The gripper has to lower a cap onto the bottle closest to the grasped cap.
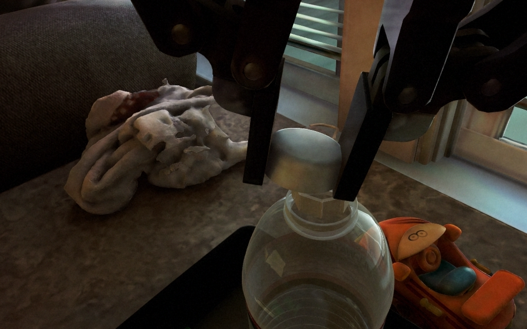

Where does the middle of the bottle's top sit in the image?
(322, 181)

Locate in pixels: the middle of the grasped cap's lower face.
(300, 171)

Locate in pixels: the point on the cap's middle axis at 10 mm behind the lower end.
(306, 146)

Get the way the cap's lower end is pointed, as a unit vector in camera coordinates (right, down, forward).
[-0.15, 0.85, 0.50]

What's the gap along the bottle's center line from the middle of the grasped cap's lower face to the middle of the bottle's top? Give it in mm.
5.9 mm

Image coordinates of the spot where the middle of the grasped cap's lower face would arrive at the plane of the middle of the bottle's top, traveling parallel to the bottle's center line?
(300, 184)

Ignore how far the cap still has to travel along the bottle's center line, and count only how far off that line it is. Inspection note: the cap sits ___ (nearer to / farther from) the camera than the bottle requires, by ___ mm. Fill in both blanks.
Nearer to, 2.1 mm

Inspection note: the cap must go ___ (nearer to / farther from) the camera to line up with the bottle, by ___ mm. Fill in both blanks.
Farther from, 2.1 mm

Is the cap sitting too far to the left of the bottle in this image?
Yes

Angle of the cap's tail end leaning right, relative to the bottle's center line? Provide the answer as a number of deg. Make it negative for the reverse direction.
10

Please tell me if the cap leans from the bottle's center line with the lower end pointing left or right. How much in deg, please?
Left, 10 degrees

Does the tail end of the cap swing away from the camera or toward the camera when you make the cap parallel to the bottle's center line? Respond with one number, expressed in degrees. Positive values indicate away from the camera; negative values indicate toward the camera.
-9

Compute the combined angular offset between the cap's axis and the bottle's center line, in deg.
13 degrees
